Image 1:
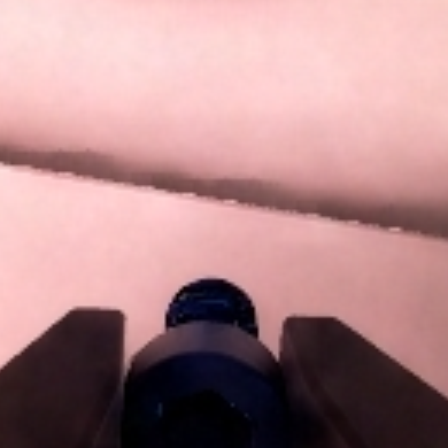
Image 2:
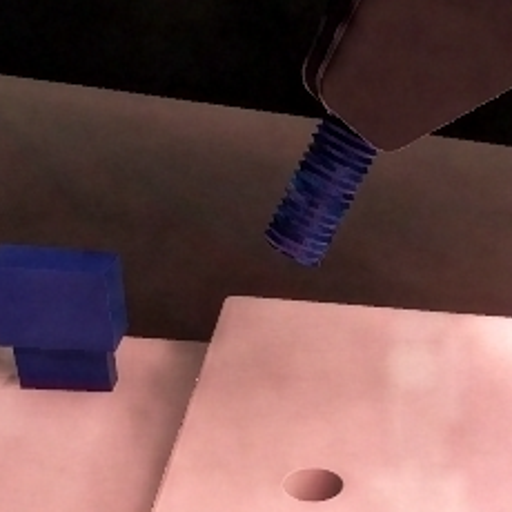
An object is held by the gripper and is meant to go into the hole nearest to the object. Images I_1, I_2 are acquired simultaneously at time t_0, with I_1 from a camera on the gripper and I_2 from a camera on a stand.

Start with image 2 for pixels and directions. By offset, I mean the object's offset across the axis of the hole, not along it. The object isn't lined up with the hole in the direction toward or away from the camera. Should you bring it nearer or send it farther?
Nearer
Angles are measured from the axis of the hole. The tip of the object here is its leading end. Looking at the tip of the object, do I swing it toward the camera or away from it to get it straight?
Away
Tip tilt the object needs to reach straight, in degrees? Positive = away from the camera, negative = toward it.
+3°
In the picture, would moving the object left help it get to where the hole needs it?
No
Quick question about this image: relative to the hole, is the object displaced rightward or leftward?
It's displaced leftward.
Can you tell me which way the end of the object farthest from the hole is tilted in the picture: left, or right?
Right
